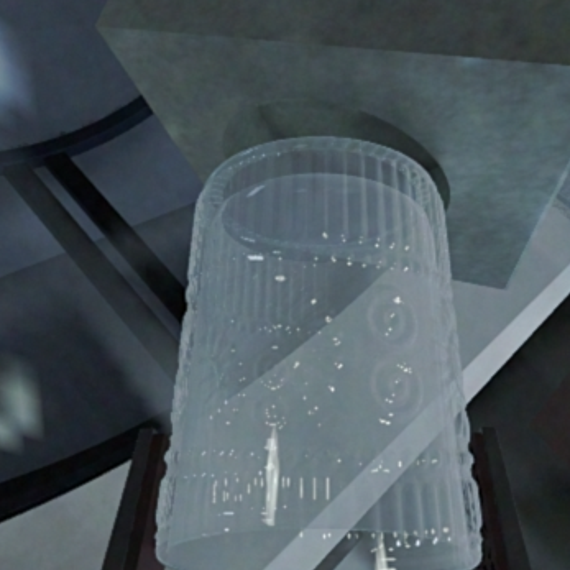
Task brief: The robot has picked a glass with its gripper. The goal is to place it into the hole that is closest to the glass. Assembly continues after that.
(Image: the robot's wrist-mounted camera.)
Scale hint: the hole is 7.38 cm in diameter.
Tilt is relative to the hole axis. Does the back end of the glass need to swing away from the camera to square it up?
Yes
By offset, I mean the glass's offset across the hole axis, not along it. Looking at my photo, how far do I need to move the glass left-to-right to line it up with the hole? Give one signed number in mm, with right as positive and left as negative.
+2.2 mm
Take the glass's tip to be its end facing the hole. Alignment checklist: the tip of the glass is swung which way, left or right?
left
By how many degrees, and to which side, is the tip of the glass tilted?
16° to the left
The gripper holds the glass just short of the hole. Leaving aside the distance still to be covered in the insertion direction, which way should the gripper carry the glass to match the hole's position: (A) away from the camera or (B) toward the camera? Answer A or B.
A
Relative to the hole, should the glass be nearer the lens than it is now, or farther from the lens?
Farther
